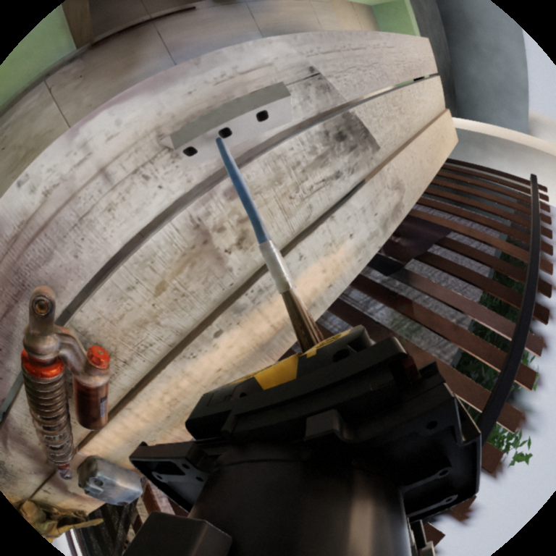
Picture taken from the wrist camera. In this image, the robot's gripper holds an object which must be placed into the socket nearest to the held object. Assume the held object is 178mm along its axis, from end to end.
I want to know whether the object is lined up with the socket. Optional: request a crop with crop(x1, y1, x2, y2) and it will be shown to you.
crop(170, 110, 270, 210)
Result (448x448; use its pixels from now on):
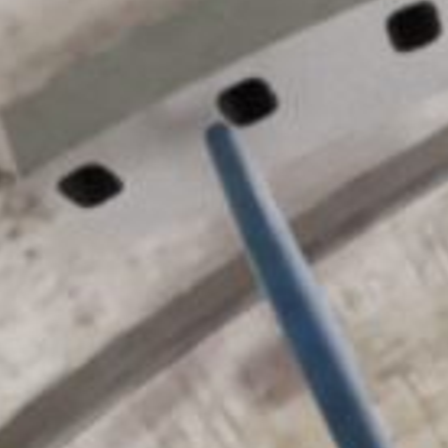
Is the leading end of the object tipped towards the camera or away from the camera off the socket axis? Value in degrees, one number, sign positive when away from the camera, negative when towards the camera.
12
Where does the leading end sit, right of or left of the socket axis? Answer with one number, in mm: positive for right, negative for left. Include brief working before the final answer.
Leading end at [215, 126], socket at [247, 102]
Gap along the axis ≈ 2.8 mm
Pushed straight in, it lands at [210, 114]
Its miss has a component of 39.3 px left
Scale that way ≈ 5.45 px/mm
Offset = 39.3 / 5.45 = 7.2 mm
=> -7.2
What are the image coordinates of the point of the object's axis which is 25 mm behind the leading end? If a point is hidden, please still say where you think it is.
[258, 218]
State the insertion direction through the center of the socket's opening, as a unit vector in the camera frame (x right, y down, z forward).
[-0.40, -0.91, -0.09]
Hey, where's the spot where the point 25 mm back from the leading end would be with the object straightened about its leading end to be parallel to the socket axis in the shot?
[261, 233]
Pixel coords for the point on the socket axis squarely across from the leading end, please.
[252, 113]
